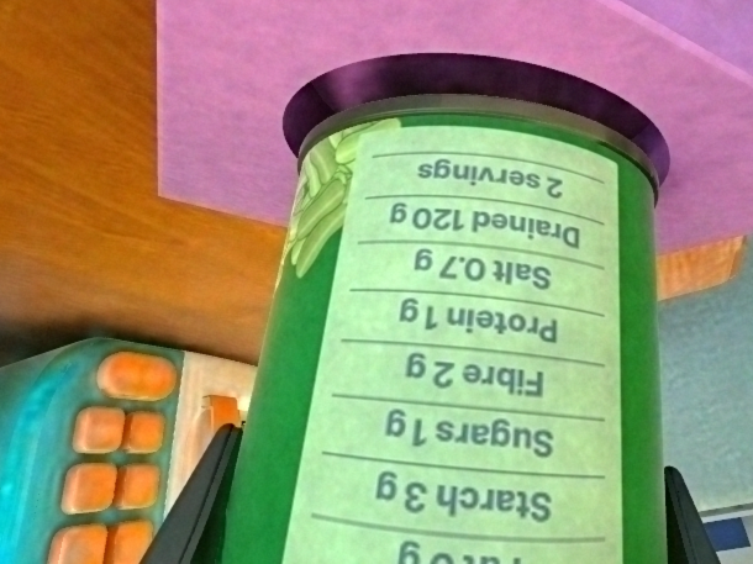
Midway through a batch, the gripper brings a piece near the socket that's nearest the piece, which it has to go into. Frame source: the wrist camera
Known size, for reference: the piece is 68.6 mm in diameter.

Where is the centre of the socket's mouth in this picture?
x=473, y=169
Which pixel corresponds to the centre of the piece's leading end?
x=476, y=189
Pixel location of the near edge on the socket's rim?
x=485, y=55
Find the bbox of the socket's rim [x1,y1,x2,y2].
[283, 53, 670, 231]
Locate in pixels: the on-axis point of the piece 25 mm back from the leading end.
x=465, y=314
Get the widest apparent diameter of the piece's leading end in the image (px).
360
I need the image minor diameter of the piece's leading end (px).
147
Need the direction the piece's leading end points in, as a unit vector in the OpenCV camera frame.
[0.09, -0.93, 0.35]
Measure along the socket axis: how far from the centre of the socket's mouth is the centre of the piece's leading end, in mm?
1.8 mm
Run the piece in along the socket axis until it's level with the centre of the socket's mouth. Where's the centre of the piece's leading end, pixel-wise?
x=477, y=181
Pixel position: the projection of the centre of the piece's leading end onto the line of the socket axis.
x=472, y=178
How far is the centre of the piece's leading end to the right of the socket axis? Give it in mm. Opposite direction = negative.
+1.1
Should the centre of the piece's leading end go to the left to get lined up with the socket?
yes
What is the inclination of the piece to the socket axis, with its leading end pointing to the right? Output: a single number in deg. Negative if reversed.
-1
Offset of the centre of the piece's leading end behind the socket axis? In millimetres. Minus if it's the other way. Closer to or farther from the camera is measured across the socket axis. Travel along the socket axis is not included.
+5.1
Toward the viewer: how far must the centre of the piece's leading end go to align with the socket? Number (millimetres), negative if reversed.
+5.1
